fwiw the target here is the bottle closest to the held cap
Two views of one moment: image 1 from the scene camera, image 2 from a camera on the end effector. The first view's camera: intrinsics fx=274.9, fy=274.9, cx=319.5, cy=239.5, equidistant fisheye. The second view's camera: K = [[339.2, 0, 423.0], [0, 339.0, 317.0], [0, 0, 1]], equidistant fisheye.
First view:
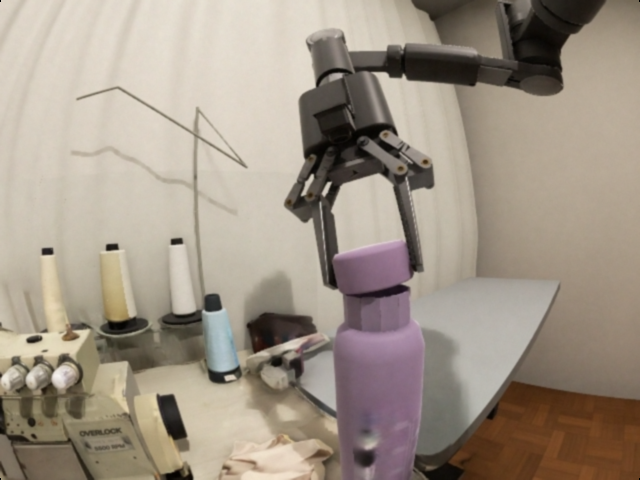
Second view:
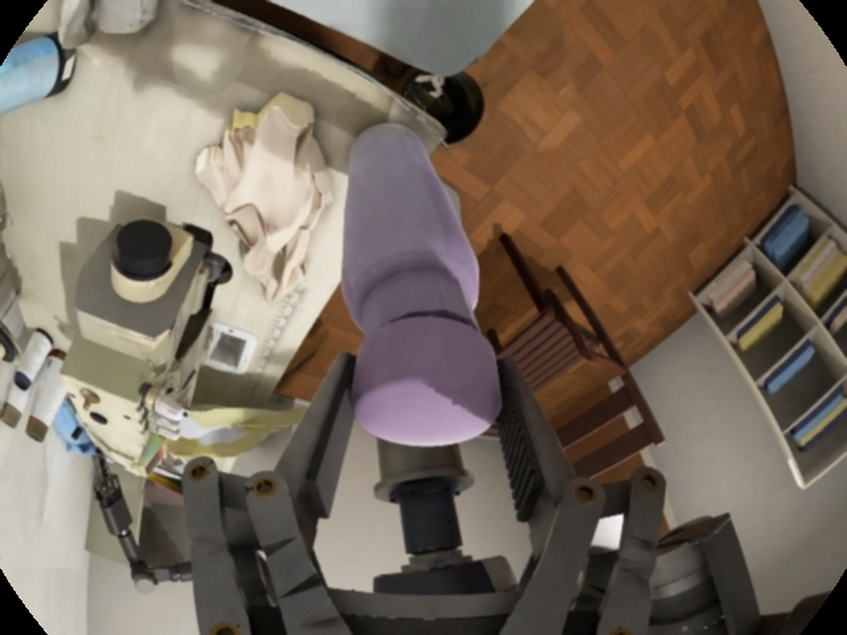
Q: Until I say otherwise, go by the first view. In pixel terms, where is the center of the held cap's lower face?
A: (376, 283)
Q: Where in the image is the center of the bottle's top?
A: (376, 289)
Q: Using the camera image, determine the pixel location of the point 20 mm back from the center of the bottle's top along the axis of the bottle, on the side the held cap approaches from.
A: (375, 262)
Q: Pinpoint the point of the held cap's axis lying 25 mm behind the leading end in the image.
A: (369, 249)
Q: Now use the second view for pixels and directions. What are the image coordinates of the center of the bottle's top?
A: (424, 351)
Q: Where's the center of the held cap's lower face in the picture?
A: (426, 361)
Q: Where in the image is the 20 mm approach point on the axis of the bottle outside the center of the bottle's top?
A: (432, 392)
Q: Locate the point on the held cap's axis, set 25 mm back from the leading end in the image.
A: (425, 417)
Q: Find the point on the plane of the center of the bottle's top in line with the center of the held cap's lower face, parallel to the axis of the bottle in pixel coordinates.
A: (424, 352)
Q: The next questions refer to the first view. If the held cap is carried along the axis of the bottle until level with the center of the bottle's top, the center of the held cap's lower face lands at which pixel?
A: (376, 290)
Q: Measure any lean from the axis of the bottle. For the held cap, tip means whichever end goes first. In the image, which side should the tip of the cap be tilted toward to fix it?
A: Left
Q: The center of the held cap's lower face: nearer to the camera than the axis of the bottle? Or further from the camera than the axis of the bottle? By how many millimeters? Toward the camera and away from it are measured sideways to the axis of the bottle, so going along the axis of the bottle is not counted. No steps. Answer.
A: Nearer, 0.3 mm
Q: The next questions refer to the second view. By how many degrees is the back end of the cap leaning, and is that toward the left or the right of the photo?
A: 9.0°, toward the left.
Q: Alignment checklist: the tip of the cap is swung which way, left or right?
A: right
